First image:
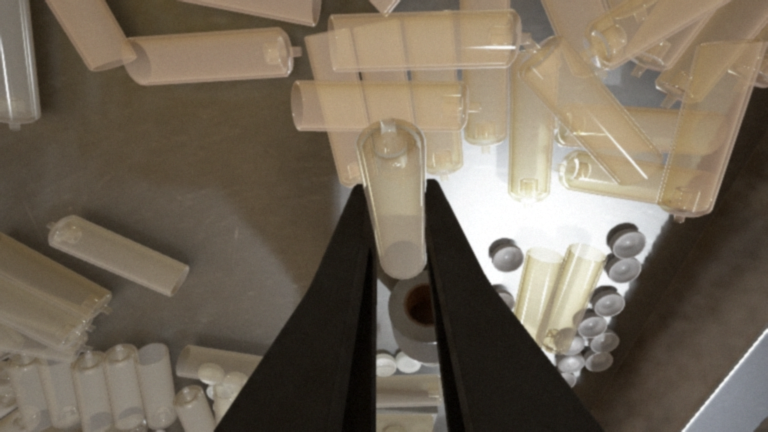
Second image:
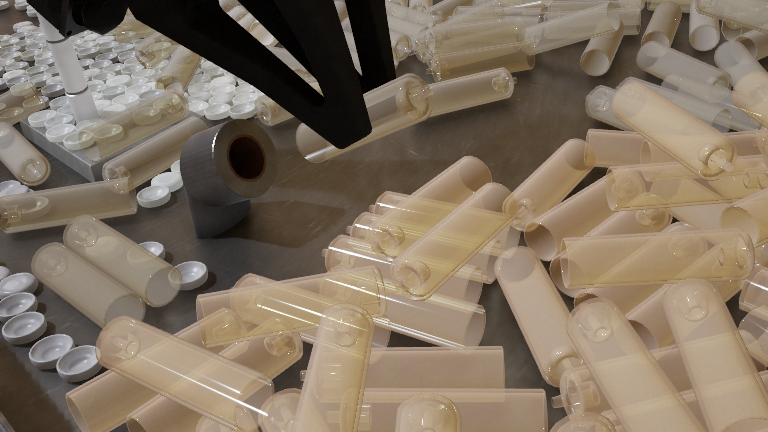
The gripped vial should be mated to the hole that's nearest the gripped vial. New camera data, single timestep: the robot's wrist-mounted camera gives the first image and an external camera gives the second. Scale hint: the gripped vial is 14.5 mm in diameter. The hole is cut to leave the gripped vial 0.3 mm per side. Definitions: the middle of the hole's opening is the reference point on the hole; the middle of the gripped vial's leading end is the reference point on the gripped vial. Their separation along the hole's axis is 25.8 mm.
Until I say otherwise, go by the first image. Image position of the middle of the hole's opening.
(427, 304)

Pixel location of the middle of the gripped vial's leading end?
(403, 258)

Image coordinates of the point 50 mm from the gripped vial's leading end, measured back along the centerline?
(389, 136)

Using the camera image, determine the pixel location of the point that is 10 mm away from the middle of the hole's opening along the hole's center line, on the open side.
(427, 290)

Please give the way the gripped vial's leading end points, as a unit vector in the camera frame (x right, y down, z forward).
[0.10, 0.57, 0.81]

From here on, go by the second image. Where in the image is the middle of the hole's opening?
(246, 157)

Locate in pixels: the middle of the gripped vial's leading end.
(312, 142)

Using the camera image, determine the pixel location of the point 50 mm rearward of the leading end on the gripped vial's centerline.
(420, 94)

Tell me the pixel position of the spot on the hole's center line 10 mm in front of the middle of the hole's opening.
(264, 152)

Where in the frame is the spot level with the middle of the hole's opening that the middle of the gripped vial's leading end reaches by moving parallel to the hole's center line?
(263, 157)

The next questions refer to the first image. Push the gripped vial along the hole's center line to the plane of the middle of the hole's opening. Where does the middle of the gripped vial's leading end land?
(407, 297)

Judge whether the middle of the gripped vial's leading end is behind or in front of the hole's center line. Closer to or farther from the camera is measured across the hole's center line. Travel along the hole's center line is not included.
behind

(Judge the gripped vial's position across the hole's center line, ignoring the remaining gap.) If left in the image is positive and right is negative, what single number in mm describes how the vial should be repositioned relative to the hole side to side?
-7 mm

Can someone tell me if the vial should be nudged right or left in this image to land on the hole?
It should be nudged right.

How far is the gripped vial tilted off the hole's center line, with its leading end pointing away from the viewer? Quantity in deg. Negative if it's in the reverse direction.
4

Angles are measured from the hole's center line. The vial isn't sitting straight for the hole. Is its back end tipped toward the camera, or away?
Toward

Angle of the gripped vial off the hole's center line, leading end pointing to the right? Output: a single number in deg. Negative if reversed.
0

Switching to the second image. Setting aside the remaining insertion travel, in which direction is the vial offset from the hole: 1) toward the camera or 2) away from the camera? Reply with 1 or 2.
2

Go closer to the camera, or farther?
Closer.

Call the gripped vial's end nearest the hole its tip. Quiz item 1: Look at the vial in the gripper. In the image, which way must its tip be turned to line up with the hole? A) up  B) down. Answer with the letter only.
A

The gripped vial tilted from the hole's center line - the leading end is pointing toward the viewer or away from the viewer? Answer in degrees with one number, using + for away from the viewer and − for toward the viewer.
1
